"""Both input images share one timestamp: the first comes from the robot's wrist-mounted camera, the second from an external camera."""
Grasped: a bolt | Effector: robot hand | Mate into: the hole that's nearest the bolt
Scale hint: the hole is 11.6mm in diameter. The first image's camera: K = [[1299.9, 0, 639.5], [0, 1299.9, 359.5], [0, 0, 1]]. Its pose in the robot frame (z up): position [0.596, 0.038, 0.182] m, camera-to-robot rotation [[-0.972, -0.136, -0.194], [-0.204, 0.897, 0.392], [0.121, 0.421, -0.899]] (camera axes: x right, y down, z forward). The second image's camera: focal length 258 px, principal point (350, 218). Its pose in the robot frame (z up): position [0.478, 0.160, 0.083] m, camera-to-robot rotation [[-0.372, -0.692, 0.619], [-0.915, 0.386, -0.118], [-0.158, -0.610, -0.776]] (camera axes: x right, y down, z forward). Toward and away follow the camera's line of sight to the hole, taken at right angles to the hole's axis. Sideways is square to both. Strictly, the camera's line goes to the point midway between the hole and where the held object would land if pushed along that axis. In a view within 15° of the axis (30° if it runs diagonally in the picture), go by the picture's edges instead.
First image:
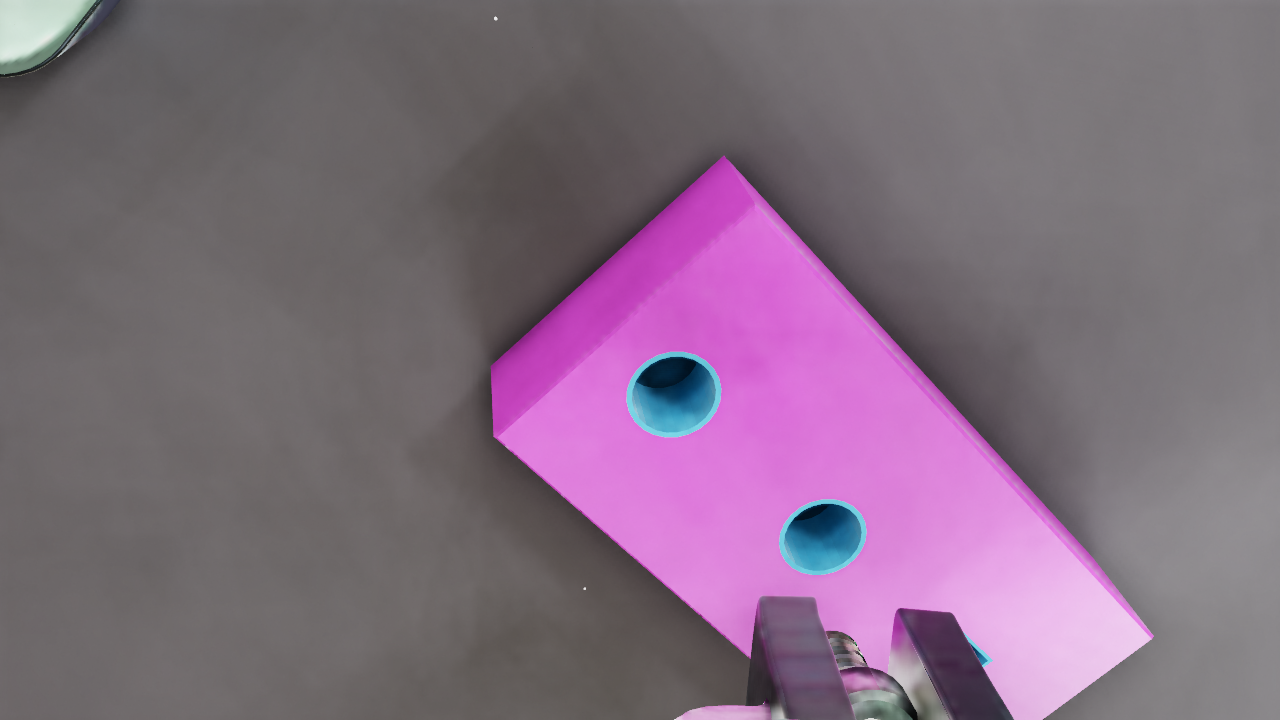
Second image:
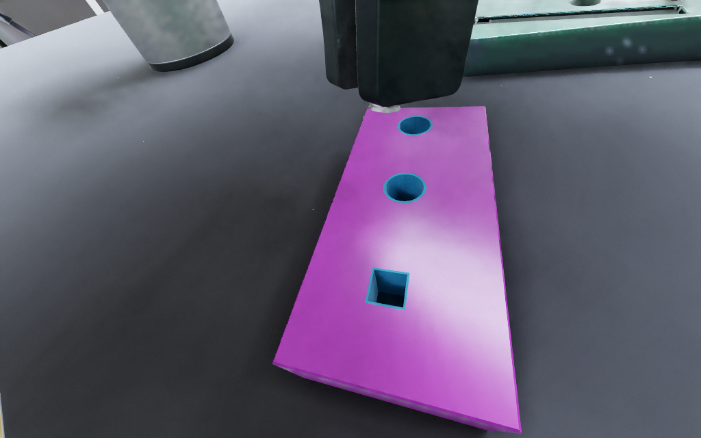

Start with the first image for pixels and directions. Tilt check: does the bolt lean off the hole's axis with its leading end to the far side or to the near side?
far side
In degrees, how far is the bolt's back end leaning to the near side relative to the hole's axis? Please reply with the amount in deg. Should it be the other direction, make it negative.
14
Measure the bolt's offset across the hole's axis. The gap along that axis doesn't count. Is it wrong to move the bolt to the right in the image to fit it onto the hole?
No
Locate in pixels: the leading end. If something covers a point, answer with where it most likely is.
(830, 659)
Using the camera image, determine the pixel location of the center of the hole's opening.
(822, 537)
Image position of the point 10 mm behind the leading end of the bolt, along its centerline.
(846, 693)
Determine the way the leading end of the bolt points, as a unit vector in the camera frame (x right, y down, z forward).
[-0.05, -0.19, 0.98]
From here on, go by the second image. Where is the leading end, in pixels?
(384, 107)
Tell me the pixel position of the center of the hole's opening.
(404, 187)
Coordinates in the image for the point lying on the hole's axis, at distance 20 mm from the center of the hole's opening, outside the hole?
(404, 131)
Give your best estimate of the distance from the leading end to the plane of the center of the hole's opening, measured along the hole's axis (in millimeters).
25
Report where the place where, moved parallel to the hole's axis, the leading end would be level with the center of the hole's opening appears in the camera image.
(388, 181)
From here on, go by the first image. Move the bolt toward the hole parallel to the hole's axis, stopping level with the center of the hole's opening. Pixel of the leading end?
(787, 551)
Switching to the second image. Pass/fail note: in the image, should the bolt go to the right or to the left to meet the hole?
To the right
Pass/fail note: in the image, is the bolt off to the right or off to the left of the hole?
Off to the left
